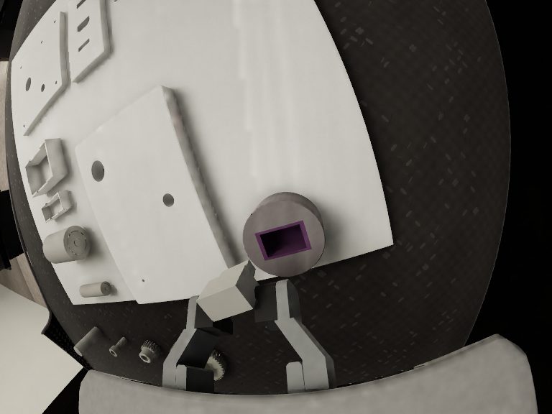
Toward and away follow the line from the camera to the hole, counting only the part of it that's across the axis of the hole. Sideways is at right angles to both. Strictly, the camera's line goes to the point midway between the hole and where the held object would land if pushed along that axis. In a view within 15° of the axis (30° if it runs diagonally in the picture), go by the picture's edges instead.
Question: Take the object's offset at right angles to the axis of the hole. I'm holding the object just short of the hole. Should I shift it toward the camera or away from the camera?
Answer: I should shift it toward the camera.

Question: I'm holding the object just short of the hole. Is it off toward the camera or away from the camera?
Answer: It's off away from the camera.

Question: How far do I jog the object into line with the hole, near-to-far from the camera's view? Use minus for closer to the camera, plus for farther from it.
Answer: -12.2 mm

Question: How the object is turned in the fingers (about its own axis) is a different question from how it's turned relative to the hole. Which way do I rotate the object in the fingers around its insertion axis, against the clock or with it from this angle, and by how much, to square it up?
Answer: With the clock, 11.7°

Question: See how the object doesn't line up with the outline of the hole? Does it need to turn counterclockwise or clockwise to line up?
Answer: clockwise

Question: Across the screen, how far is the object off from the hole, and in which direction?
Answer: 15.2 mm to the left

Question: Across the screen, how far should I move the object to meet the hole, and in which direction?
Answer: 15.2 mm to the right
